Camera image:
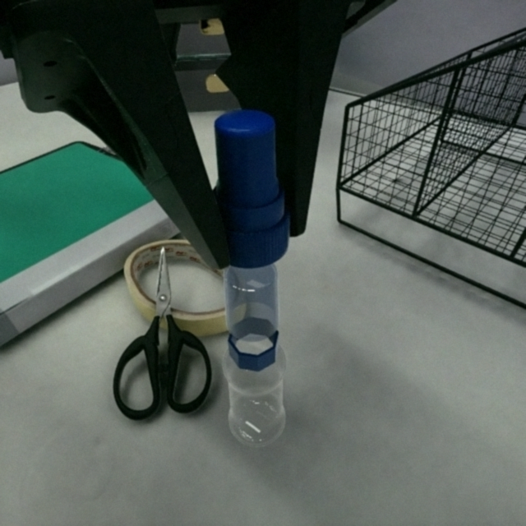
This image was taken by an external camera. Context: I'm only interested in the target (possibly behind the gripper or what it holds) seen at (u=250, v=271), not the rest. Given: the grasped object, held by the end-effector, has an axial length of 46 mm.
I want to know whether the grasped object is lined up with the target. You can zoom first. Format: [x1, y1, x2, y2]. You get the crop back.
[80, 80, 370, 370]
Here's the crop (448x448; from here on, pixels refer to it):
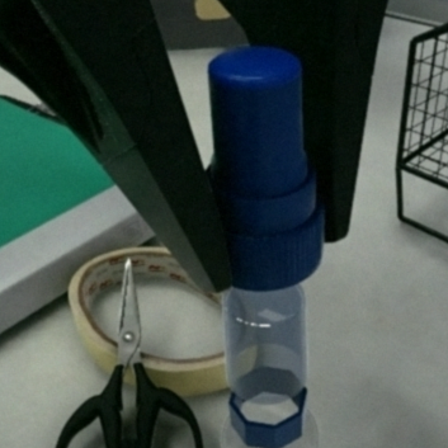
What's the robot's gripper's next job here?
Move the grasped object 3.3 mm nearer to the camera. Then guide it straight on.
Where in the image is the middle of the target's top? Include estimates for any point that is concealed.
(263, 296)
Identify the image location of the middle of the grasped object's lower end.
(263, 253)
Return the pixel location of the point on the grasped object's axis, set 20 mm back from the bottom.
(259, 179)
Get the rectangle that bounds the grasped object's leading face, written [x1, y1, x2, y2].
[204, 219, 322, 292]
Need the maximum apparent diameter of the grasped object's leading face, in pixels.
118
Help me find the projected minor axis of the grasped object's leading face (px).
72
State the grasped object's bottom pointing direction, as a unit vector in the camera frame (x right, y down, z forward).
[0.02, 0.76, 0.65]
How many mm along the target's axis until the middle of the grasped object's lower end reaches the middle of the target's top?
10.6 mm
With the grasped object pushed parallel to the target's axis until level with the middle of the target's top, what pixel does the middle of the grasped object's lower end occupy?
(264, 287)
